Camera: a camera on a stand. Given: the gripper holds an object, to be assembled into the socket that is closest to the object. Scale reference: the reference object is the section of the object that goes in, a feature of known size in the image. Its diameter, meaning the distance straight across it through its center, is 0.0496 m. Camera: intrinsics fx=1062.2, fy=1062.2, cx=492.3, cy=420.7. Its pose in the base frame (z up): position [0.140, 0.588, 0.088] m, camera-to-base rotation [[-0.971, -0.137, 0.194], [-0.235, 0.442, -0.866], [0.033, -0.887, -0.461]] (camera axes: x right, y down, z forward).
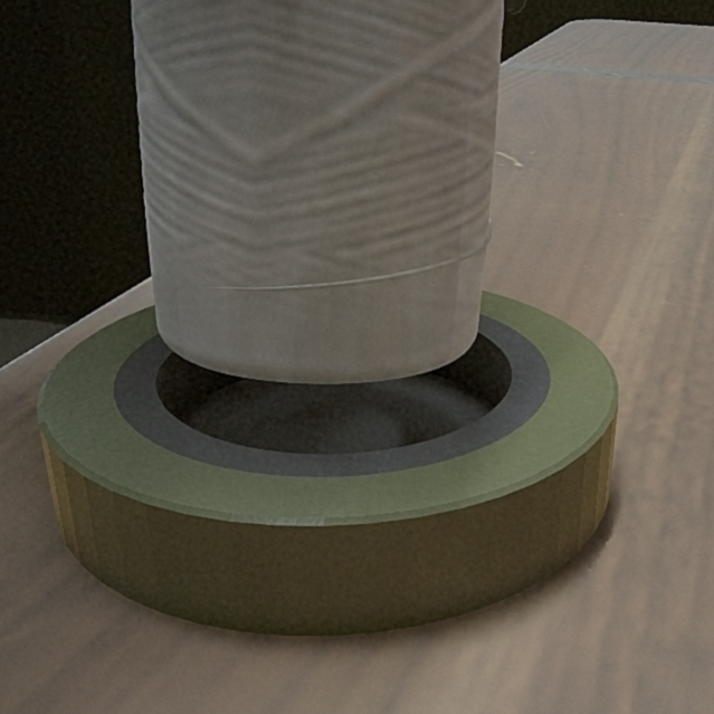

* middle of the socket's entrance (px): (337, 368)
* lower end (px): (321, 342)
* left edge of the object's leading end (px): (165, 340)
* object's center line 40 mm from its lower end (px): (321, 73)
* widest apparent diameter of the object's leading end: 306 px
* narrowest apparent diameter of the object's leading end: 84 px
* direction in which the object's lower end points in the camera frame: [-0.06, 0.94, 0.34]
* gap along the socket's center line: 4.0 mm
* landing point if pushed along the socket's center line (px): (322, 365)

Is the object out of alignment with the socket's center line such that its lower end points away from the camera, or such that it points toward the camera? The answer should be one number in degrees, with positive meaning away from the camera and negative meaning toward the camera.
-7

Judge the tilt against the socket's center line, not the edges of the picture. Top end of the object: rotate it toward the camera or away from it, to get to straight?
Toward

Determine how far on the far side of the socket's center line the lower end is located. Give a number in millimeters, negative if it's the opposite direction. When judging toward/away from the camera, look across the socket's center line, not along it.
1.3

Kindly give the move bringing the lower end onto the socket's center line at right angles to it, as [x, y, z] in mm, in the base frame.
[-2.7, 0.3, 0.0]

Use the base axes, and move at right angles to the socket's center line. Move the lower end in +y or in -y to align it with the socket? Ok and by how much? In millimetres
+y, 0.3 mm

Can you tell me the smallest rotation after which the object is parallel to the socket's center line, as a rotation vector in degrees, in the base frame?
[-8, 0, 0]

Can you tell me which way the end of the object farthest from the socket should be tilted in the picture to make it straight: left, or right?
Left

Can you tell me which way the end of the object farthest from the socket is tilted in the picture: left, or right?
Right

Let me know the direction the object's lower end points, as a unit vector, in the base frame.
[-0.01, 0.13, -0.99]
